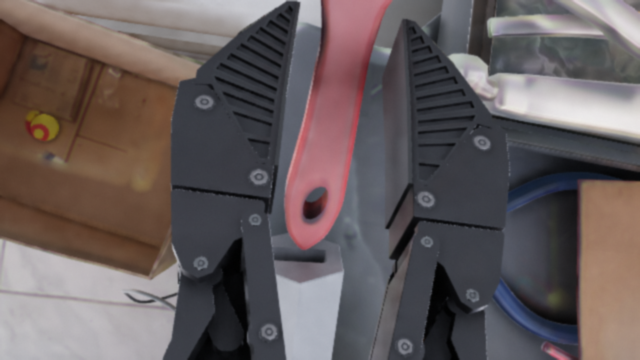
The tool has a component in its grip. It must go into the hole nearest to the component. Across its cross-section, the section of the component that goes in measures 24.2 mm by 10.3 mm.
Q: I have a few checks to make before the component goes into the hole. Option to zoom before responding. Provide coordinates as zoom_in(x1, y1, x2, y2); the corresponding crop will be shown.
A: zoom_in(180, 40, 460, 320)
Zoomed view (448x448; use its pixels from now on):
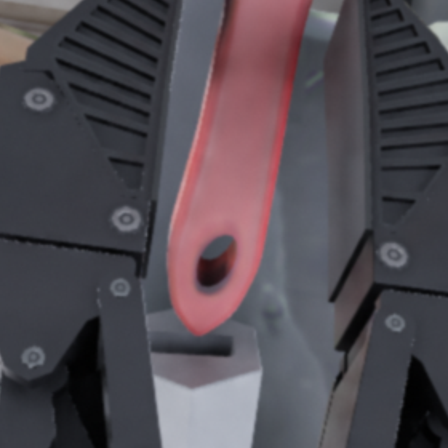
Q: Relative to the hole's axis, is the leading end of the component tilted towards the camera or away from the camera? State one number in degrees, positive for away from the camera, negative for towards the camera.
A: 17
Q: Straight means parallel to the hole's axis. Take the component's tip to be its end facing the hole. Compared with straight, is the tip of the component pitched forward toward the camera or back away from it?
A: The tip is pitched back away from the camera.
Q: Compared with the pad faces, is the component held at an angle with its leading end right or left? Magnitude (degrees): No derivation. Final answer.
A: 0 deg
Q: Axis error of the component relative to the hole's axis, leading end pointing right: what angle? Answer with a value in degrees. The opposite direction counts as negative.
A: -4
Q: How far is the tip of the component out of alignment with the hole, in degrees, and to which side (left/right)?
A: 4 degrees, left
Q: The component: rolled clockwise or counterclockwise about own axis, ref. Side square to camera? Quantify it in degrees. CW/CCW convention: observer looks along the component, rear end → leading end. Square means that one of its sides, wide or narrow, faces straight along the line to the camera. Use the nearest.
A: counterclockwise, 6 deg
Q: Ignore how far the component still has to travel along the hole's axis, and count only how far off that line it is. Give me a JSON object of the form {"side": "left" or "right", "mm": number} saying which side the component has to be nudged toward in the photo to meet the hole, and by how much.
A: {"side": "left", "mm": 1.6}
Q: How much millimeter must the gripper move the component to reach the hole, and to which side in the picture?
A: 1.6 mm to the left
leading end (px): [197, 325]
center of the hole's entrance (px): [190, 343]
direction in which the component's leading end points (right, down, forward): [-0.17, 0.75, 0.64]
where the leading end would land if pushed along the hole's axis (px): [195, 343]
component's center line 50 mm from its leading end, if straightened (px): [215, 158]
